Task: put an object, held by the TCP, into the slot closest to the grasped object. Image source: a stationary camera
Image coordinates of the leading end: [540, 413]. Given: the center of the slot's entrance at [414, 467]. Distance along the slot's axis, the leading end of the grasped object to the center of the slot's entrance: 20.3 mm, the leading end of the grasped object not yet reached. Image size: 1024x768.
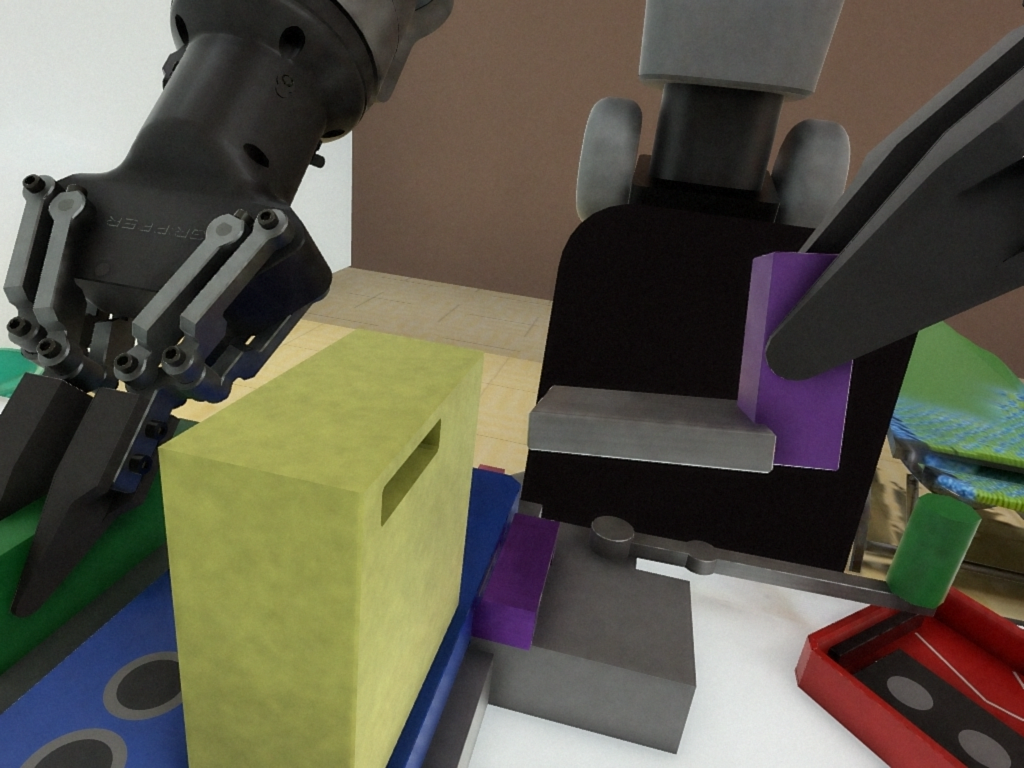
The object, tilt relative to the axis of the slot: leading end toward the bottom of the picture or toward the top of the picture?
Down
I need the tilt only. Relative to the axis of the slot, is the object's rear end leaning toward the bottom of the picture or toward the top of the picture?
Up
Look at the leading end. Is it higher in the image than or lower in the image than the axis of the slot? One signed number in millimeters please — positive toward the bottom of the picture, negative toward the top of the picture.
-13.1
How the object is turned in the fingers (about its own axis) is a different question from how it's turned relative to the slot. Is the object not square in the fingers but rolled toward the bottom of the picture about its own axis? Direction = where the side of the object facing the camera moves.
No
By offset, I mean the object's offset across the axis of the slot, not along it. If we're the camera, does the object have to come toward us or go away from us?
away from us
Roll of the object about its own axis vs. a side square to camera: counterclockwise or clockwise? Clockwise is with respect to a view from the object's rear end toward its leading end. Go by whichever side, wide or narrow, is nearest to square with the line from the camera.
Counterclockwise
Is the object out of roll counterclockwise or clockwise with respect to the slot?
Clockwise
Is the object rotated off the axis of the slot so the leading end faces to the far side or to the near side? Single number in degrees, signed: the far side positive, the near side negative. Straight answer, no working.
1
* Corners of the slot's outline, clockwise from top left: [441, 416], [438, 450], [380, 529], [382, 488]
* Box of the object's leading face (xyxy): [525, 384, 551, 449]
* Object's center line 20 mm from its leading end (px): [664, 424]
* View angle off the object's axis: 83°
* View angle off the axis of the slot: 74°
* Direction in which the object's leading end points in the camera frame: [-0.98, -0.08, 0.17]
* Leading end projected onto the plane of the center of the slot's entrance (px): [423, 390]
